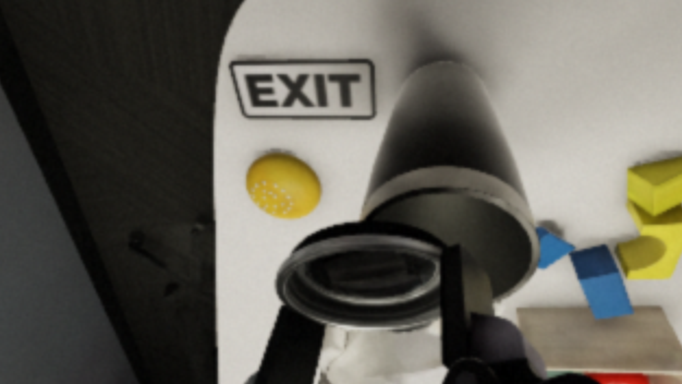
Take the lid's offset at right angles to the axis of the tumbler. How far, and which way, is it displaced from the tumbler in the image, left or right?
27.2 mm left
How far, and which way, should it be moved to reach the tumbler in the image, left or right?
27.2 mm right
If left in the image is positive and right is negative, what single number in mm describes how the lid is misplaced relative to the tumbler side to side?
+27.2 mm
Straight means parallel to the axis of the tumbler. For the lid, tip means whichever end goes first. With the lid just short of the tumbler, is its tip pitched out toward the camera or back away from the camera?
Out toward the camera
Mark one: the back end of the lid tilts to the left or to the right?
right
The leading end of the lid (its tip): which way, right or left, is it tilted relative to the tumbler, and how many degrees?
Left, 8°
